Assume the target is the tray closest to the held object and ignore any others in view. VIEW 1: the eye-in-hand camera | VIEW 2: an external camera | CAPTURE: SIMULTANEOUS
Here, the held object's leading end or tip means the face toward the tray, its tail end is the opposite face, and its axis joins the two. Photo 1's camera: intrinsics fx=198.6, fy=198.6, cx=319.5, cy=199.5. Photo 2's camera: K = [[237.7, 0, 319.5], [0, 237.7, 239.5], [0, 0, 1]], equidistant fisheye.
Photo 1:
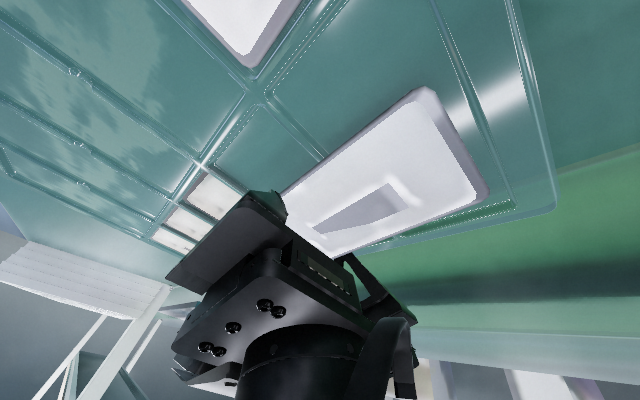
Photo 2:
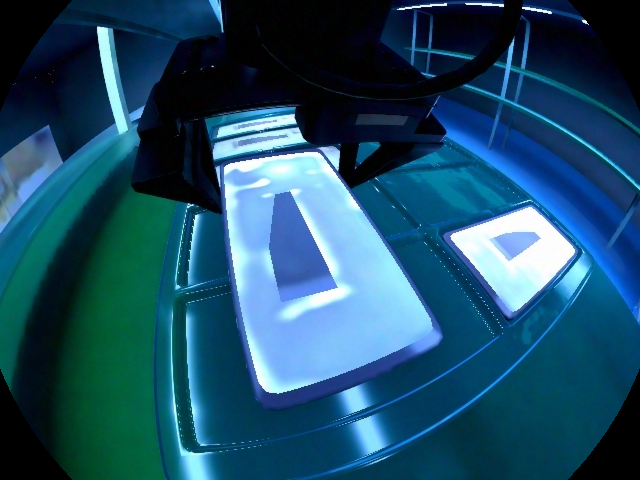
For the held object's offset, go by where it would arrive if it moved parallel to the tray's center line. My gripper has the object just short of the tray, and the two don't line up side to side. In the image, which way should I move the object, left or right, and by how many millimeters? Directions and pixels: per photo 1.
Left, 1.3 mm
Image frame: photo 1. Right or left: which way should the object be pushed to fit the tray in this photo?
It should be pushed to the left.
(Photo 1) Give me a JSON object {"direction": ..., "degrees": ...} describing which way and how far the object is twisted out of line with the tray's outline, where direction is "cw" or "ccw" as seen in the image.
{"direction": "ccw", "degrees": 2}
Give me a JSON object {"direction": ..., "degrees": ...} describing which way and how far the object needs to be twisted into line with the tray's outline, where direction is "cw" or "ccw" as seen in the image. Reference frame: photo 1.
{"direction": "cw", "degrees": 2}
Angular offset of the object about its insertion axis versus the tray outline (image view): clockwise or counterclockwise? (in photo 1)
counterclockwise
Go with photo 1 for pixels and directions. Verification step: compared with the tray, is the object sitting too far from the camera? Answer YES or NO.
YES
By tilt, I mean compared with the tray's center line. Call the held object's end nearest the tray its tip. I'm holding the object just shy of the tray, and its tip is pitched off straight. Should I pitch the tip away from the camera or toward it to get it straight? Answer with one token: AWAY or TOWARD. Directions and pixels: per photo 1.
TOWARD
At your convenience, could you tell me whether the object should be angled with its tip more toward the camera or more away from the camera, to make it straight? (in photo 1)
Toward
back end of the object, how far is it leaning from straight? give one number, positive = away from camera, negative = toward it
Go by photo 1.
-7°
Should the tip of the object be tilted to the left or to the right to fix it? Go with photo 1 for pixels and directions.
The tip should be tilted to the right.
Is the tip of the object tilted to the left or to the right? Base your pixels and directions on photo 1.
The tip is tilted to the left.
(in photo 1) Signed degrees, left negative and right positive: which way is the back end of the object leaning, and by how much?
+2°
